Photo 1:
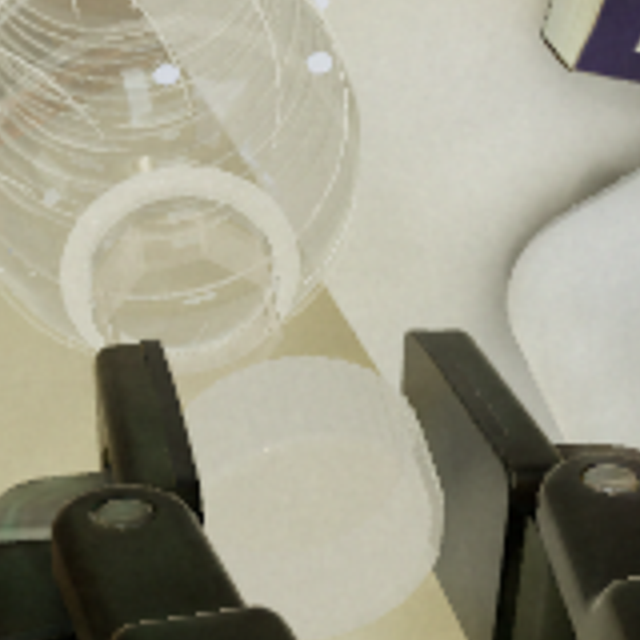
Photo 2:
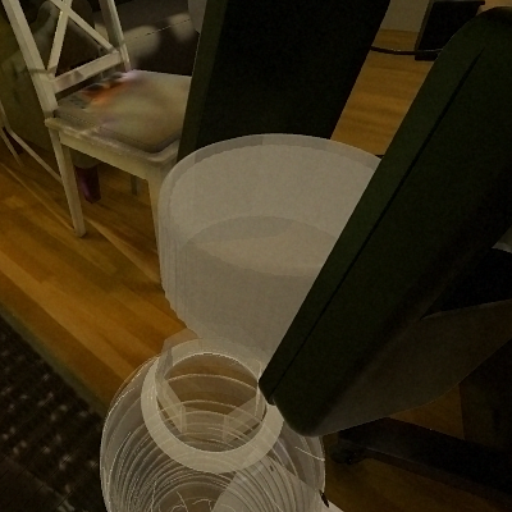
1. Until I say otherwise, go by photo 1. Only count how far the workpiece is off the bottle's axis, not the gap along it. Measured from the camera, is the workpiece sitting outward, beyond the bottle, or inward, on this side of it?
Inward

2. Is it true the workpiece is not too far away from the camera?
Yes

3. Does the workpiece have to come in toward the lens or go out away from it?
out

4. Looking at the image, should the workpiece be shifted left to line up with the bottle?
Yes

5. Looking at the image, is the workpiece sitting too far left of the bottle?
No
